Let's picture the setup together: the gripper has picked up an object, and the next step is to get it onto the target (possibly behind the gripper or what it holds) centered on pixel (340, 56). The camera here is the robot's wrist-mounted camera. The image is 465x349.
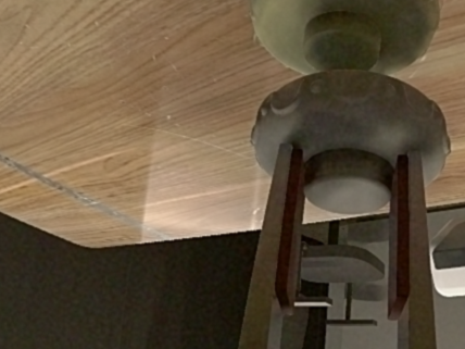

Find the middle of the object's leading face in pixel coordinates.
[351, 122]
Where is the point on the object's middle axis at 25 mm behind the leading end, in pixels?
[347, 192]
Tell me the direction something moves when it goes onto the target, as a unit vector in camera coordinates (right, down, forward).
[0.05, -0.91, 0.42]
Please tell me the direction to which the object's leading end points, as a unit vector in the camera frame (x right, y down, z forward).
[0.04, -0.88, 0.48]
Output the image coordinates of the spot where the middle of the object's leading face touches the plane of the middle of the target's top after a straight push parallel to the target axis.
[355, 65]
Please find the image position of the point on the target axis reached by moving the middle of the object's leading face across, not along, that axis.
[335, 113]
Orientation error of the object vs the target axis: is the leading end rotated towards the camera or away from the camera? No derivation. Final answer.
Away
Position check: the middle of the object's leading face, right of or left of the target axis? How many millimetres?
Right, 5 mm
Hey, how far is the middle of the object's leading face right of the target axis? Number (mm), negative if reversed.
5
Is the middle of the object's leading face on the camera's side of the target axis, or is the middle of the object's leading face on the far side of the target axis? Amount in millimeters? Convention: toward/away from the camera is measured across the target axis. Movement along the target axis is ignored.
Far side, 5 mm
